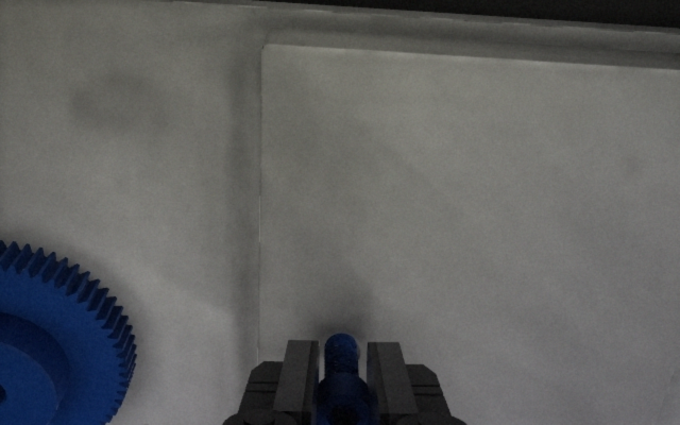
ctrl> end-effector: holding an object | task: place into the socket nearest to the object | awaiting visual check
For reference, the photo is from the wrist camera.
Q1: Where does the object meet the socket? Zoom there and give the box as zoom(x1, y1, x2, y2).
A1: zoom(250, 235, 440, 425)
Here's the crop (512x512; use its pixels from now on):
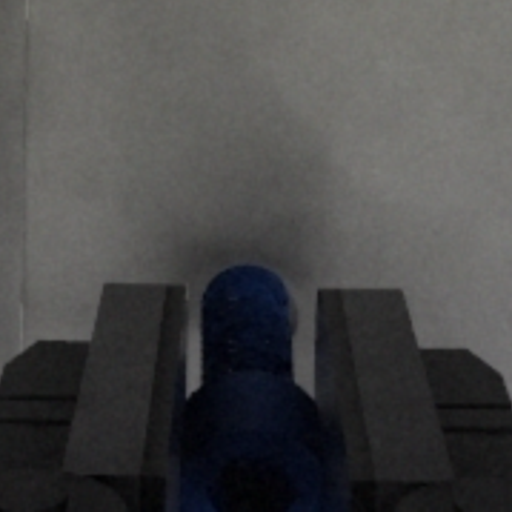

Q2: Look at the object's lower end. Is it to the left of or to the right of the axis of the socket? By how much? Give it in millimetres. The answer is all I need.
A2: 0 mm

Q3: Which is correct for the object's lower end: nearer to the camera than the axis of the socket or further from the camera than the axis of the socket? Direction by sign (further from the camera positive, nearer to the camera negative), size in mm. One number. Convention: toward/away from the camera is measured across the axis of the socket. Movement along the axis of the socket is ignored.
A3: -3

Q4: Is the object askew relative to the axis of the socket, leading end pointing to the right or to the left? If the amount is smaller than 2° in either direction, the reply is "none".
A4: none

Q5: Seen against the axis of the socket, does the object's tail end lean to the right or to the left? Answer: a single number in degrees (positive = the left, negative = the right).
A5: -1

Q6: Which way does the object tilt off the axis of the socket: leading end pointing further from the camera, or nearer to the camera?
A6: further

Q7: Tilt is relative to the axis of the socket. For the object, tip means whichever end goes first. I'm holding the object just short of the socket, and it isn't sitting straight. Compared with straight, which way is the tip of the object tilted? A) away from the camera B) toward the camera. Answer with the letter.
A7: A

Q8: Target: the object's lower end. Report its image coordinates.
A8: (245, 300)

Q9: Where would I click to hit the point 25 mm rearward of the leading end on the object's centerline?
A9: (251, 481)

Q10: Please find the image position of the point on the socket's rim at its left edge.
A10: (197, 320)

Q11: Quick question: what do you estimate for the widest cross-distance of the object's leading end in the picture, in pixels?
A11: 88 px

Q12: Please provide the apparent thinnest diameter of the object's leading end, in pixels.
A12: 74 px

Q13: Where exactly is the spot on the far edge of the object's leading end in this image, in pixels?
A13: (245, 337)

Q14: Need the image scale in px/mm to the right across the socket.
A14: 11.0

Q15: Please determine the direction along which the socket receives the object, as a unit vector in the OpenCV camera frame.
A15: [-0.01, -0.47, 0.88]

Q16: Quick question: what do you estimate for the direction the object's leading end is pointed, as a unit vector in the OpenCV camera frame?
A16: [-0.02, -0.39, 0.92]

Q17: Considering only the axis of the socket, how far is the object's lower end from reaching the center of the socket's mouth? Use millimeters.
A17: 1 mm

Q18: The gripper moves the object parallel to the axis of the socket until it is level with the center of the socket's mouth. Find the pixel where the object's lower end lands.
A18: (244, 292)

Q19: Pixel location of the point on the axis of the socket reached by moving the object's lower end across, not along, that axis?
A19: (247, 328)
